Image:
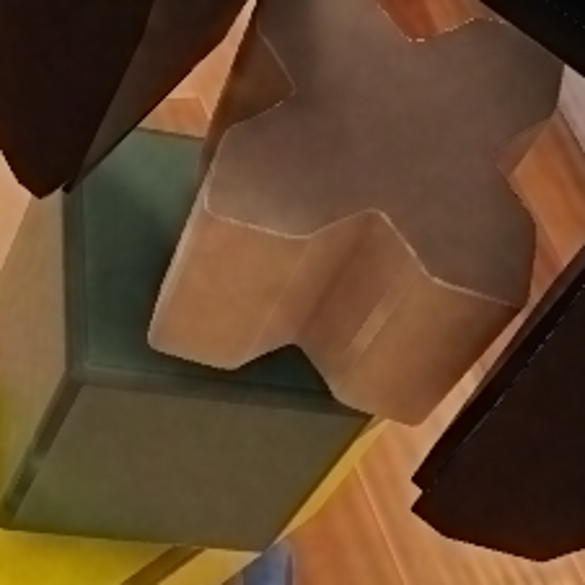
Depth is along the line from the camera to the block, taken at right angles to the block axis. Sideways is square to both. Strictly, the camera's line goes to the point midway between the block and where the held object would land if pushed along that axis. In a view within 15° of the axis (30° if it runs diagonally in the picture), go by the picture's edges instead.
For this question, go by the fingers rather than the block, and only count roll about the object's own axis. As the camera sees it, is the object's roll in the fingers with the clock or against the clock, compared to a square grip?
against the clock
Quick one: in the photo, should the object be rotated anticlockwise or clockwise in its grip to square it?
It should be rotated clockwise in its grip.
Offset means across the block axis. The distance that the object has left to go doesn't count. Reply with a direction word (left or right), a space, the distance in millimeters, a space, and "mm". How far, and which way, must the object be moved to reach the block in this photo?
left 7.5 mm
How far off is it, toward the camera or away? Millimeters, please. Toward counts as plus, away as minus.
+1.1 mm
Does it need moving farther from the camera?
Yes.
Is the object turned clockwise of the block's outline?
Yes.
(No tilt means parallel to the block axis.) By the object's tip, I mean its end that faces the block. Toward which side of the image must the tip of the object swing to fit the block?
Left
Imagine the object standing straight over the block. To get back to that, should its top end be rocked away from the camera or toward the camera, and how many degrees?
Away from the camera, 13 degrees.
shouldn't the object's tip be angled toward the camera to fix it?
yes
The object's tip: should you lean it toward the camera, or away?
toward
